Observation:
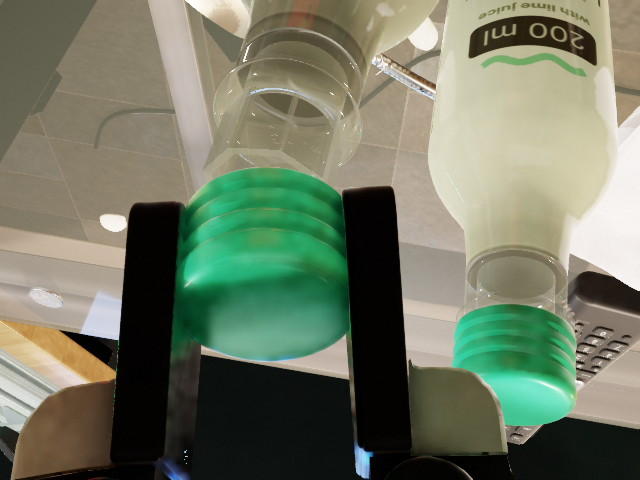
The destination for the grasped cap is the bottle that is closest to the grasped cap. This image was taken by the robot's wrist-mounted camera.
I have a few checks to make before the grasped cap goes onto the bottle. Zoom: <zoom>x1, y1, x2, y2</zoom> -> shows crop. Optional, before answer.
<zoom>140, 40, 440, 340</zoom>
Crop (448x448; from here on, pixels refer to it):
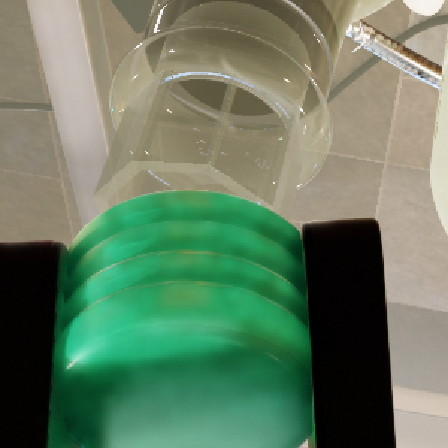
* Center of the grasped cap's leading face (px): [193, 277]
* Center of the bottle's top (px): [188, 226]
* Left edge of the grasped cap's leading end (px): [64, 256]
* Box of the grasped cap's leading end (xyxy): [64, 183, 320, 355]
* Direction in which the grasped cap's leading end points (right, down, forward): [-0.02, -0.76, 0.65]
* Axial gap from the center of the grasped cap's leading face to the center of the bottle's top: 6.4 mm
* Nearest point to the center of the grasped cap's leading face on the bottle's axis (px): [173, 273]
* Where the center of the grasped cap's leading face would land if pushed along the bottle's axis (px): [206, 229]
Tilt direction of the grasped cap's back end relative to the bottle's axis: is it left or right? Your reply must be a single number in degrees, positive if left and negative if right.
-10
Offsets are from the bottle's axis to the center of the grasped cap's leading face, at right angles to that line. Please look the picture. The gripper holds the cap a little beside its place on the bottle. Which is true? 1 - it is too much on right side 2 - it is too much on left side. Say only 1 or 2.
1
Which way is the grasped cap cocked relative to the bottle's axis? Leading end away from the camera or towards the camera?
Away
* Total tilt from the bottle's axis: 13°
